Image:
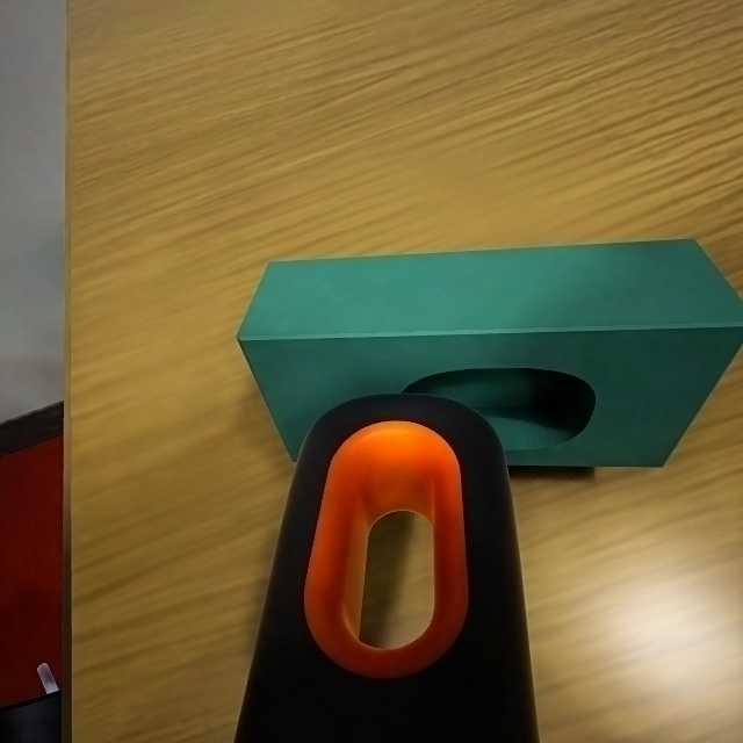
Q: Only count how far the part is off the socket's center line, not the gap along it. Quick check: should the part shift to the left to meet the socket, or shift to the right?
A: It should shift to the right.
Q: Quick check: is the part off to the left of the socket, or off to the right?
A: It's off to the left.
